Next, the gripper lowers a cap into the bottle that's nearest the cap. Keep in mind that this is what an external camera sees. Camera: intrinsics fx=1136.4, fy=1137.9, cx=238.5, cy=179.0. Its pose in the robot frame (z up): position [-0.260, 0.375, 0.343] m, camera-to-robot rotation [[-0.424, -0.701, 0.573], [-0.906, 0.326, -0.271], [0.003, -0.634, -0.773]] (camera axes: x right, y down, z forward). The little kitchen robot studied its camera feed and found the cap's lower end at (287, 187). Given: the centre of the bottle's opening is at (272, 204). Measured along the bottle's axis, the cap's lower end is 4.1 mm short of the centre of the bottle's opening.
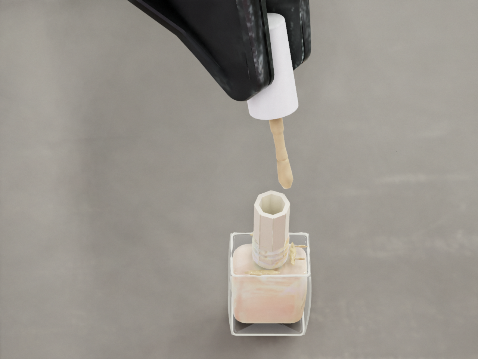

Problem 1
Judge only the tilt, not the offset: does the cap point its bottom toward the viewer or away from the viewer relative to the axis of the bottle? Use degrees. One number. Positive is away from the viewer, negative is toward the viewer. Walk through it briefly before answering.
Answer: If it were straight, the cap would be seen about 39° from end-on
It's seen about 62° from end-on
Its top leans 62 - 39 = 23° away from the viewer, so its bottom points toward the viewer
So: -23
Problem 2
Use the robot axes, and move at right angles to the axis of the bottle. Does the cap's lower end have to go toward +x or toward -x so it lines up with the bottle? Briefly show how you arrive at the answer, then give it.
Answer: Move to the right ≈ -4.4 mm, along [-0.48, -0.88, 0.00]
Move away from the viewer ≈ -3.8 mm, along [0.88, -0.48, 0.00]
x: -4.4 × -0.48 + -3.8 × 0.88 = -1.2 mm
So: -x
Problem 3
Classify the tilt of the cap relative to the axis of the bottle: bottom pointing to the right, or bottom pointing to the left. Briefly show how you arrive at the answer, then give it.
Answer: Bottom at (287, 187)
30 mm back along its center line: (272, 100)
If it were straight, that would be at (290, 122)
The difference has a component of 19.7 px to the left
At about 3.39 px/mm, that's 19.7 / 3.39 = 5.8 mm
Its top leans asin(5.8 / 30) = 11° that way, so its bottom points to the right
So: right
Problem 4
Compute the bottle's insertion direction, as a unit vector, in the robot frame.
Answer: [0.00, 0.00, -1.00]
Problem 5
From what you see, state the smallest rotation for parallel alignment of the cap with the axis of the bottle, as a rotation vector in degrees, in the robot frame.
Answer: [-1, -25, 0]
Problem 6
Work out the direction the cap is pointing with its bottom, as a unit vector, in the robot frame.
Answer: [-0.42, 0.01, -0.91]
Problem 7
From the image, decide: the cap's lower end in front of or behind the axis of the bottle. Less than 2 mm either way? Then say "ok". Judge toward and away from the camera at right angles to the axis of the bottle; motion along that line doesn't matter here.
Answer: behind
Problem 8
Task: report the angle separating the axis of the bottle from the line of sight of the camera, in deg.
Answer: 38
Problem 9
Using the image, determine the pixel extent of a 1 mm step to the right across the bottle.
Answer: 3.2
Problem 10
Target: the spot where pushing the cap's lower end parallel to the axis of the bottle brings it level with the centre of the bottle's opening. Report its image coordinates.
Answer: (286, 195)
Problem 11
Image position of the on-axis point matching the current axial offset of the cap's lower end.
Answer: (272, 196)
